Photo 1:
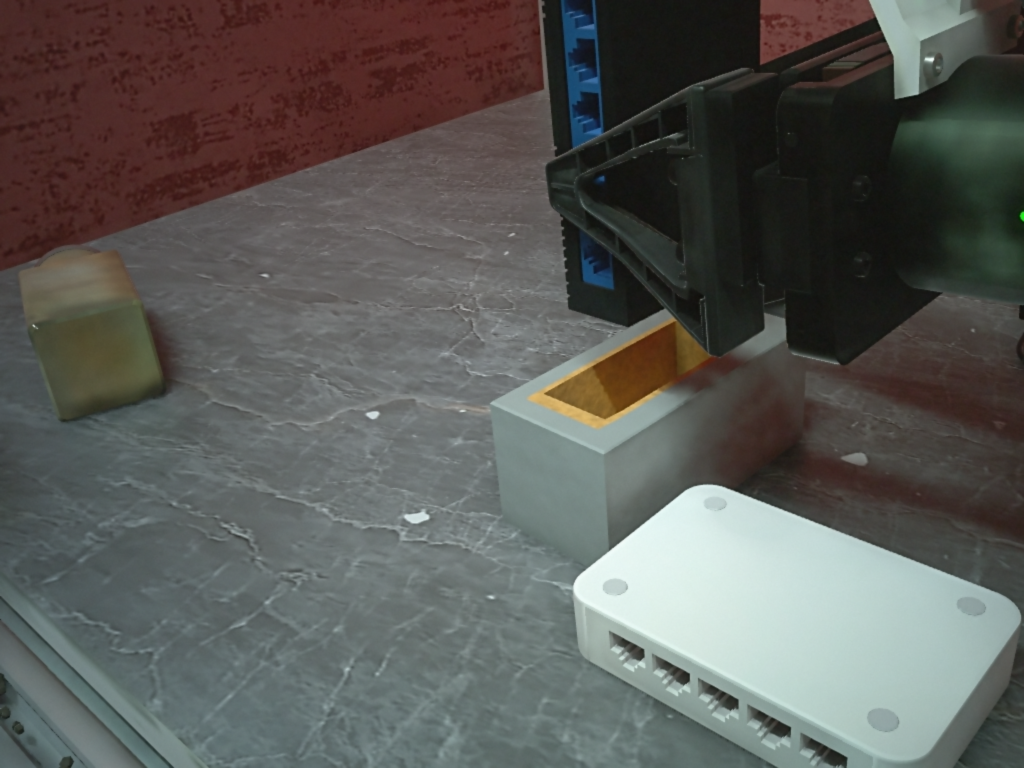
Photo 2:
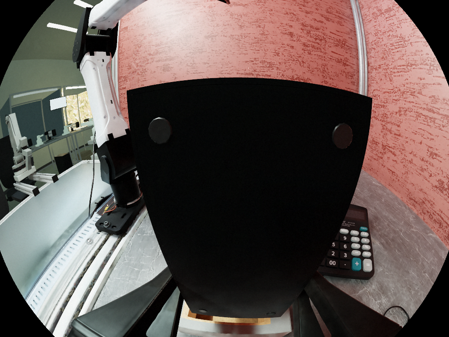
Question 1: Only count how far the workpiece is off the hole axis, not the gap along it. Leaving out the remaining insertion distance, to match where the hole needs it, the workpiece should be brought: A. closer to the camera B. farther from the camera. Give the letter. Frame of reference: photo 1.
A
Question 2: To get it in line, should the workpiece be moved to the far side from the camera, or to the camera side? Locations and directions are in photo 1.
To the camera side, 4.3 mm.
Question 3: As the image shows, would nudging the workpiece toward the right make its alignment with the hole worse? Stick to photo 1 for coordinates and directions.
Yes
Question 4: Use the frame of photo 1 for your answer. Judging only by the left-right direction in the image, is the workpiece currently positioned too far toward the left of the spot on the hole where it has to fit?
No
